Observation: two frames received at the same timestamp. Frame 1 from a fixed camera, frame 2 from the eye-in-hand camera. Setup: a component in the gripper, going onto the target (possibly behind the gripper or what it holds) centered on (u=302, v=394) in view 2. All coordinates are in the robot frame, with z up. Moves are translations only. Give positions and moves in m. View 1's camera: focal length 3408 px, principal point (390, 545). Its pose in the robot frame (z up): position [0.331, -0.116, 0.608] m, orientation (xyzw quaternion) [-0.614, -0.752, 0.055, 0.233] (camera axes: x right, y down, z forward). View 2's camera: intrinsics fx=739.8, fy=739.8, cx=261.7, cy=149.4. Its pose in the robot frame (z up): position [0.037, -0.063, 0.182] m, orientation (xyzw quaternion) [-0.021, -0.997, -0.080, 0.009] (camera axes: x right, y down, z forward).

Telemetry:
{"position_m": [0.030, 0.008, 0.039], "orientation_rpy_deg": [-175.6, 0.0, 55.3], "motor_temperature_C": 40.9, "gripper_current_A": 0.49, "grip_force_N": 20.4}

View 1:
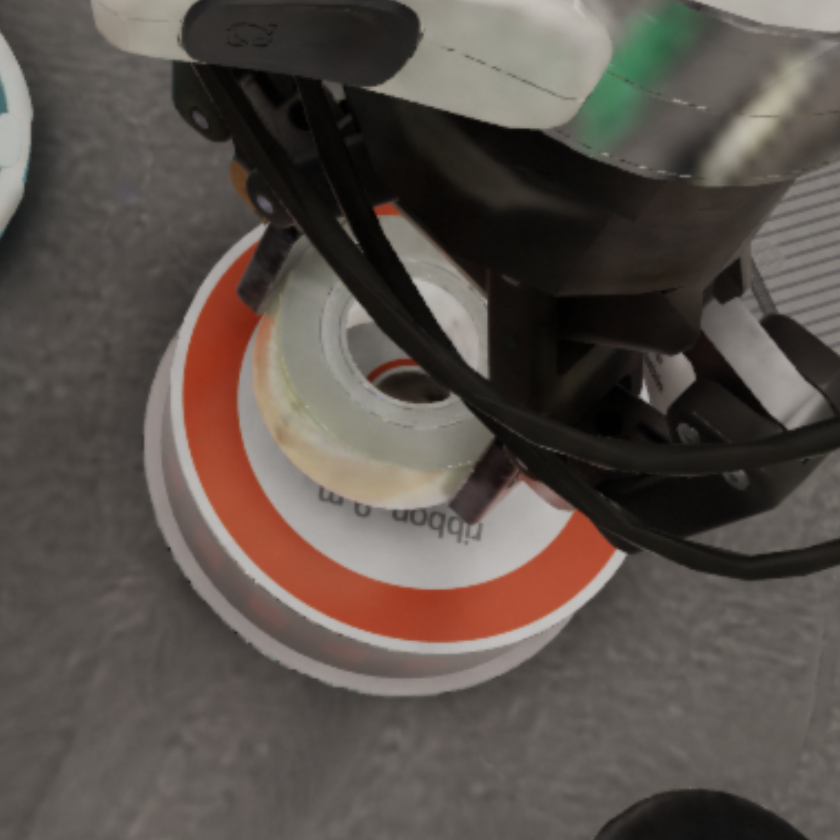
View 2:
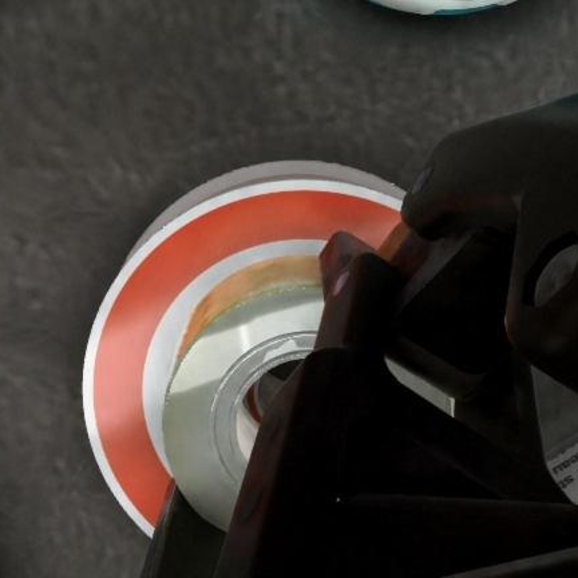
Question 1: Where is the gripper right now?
[0.030, 0.008, 0.039]

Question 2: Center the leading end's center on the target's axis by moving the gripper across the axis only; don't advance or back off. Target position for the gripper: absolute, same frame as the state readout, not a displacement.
[0.028, 0.016, 0.039]
